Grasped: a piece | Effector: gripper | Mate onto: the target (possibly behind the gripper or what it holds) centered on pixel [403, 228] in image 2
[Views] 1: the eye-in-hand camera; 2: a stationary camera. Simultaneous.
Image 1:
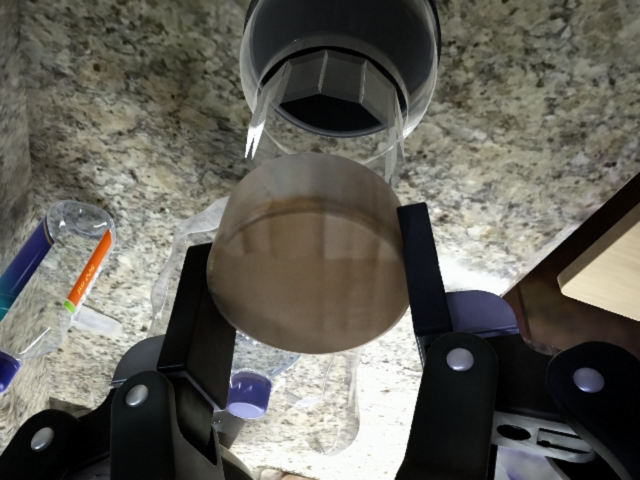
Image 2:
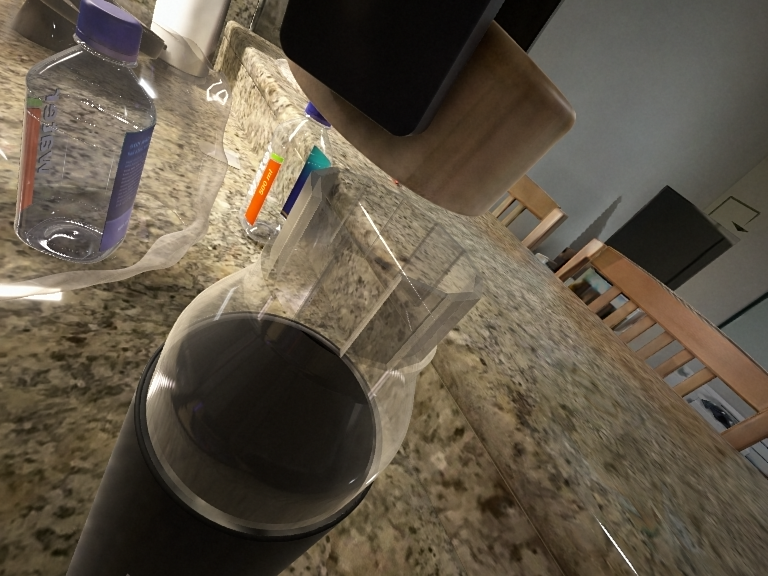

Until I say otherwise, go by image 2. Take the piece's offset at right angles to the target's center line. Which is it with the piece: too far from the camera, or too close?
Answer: Too far from the camera, 7 mm.
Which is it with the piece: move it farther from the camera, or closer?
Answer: Move it closer to the camera, 7 mm.
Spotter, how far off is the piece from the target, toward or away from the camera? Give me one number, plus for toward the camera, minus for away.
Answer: -7 mm
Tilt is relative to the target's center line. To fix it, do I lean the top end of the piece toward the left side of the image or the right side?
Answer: Left side
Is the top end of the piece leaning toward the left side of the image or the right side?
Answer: Right side
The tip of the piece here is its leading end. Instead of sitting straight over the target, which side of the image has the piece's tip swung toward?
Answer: Left
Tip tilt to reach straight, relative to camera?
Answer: 6° toward the camera.
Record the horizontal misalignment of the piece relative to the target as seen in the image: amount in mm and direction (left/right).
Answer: 12 mm left
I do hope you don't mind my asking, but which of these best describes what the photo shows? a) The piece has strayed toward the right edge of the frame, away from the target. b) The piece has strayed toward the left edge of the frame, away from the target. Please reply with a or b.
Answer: b
